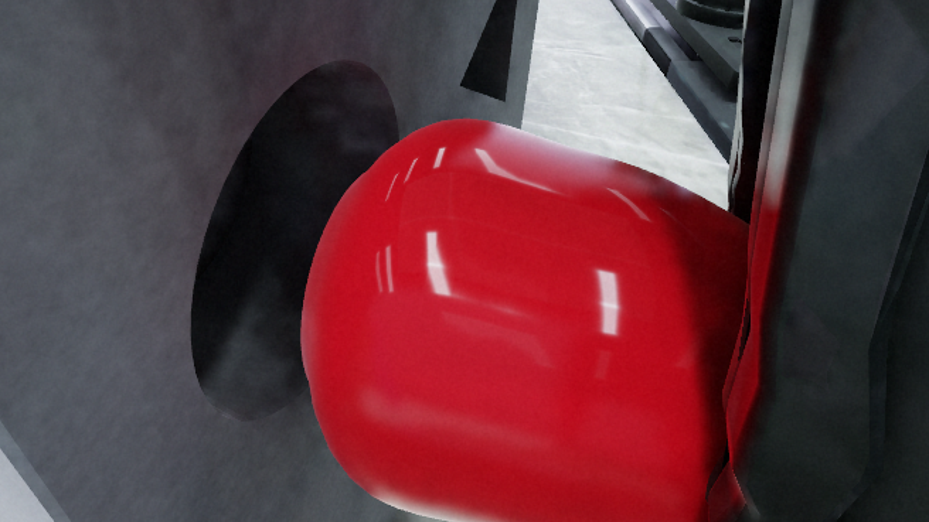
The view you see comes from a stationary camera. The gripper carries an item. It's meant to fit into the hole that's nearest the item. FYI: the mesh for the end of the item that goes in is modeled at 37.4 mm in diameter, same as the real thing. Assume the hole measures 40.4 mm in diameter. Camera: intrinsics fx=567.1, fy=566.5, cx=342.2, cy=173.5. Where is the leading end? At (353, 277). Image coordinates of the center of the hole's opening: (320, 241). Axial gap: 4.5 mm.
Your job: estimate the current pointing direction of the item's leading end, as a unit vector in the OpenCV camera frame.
[-0.87, -0.16, 0.47]

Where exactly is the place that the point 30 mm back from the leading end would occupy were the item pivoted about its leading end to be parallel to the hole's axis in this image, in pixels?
(654, 390)

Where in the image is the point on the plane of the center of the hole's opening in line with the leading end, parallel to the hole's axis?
(319, 264)

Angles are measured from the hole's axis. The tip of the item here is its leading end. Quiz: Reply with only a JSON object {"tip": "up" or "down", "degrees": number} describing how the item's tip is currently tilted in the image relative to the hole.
{"tip": "down", "degrees": 4.4}

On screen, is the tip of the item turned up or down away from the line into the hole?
down

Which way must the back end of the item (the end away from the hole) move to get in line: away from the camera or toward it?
Away from the camera

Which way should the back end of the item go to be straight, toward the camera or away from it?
Away from the camera, by 2.7°.

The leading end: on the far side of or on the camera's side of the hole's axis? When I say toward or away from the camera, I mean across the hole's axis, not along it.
Far side
